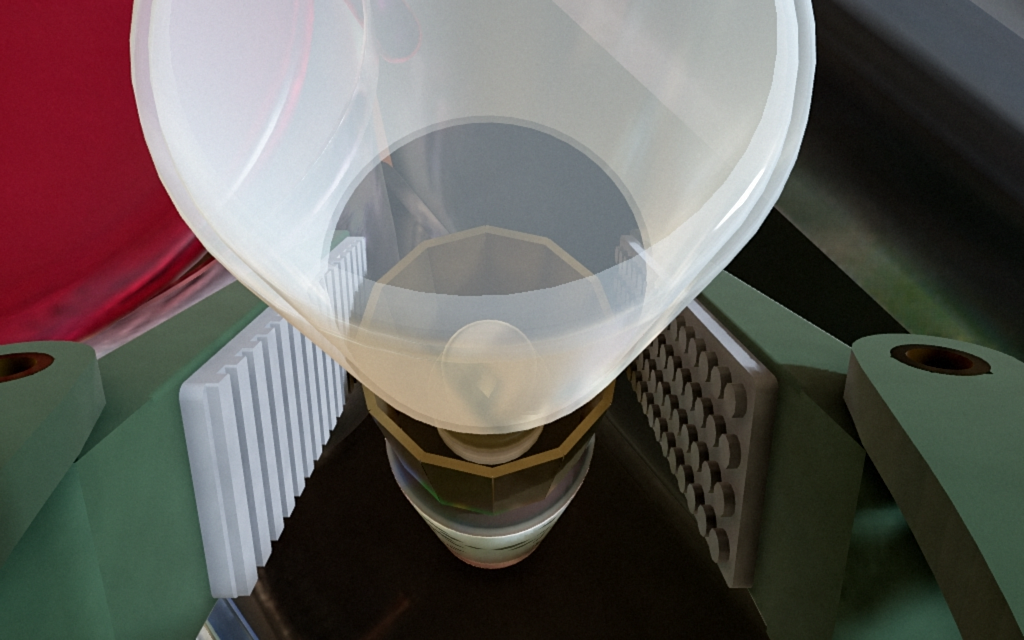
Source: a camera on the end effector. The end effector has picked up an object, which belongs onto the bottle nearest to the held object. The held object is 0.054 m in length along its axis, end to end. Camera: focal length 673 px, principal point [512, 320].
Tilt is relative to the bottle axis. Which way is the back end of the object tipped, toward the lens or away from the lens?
Toward the lens

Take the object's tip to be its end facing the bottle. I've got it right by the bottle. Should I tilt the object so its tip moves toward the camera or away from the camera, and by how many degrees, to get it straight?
Tip toward the camera, 10°

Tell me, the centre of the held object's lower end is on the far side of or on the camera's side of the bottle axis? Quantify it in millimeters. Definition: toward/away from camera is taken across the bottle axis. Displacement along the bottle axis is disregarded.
Far side, 7 mm

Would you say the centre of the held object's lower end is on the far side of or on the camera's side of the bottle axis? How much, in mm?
Far side, 7 mm

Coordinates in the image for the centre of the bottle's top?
[489, 342]

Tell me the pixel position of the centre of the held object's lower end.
[487, 266]

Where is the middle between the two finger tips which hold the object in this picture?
[491, 293]

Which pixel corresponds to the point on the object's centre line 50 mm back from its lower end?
[478, 40]

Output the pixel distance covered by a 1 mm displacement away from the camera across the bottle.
6.1

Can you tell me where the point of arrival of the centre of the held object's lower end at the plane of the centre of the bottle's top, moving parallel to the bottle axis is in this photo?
[488, 299]
